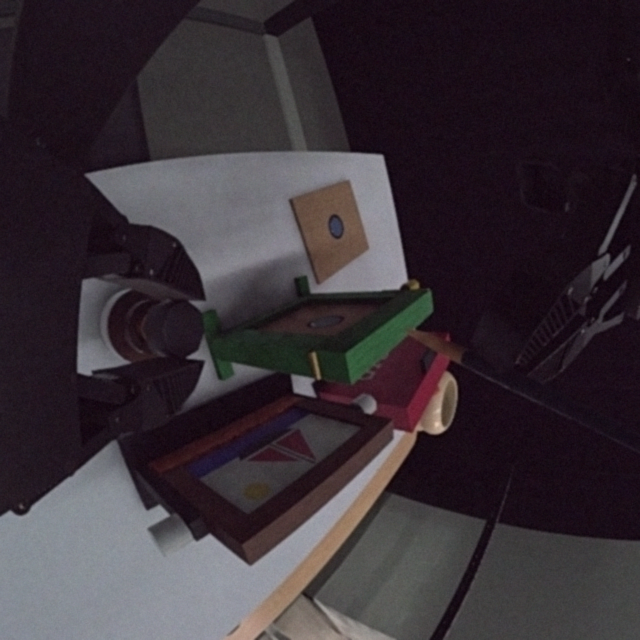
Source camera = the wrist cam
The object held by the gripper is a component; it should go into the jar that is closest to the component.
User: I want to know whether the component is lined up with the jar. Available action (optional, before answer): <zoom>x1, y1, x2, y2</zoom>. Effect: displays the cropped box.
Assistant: <zoom>110, 280, 210, 380</zoom>
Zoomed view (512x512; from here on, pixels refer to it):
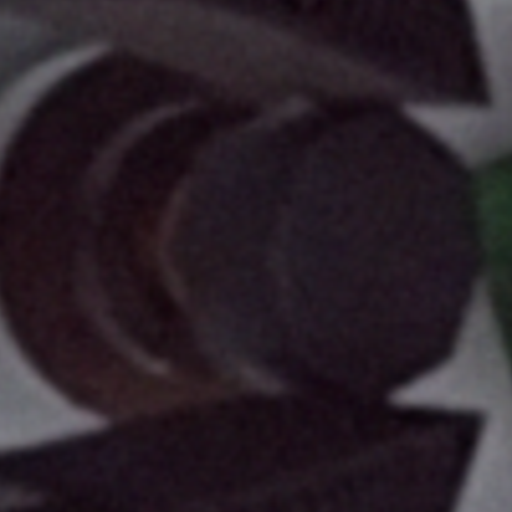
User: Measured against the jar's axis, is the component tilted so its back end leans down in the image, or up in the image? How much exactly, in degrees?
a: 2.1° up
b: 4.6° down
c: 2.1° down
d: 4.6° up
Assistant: a
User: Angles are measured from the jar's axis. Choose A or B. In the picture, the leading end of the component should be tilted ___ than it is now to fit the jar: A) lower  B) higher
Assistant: B
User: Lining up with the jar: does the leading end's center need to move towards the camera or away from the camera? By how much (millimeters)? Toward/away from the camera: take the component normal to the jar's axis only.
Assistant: Away, 3.4 mm
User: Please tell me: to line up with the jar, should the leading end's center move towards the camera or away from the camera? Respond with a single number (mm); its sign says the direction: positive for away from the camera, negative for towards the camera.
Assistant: 3.4
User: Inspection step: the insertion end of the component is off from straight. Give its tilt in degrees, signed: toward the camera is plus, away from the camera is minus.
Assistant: 16.0°
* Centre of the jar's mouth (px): [222, 242]
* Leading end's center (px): [222, 244]
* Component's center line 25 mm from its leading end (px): [360, 251]
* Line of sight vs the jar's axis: 21.5°
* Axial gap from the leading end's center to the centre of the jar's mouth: 8.7 mm
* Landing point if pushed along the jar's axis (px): [197, 241]
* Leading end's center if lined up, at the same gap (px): [249, 245]
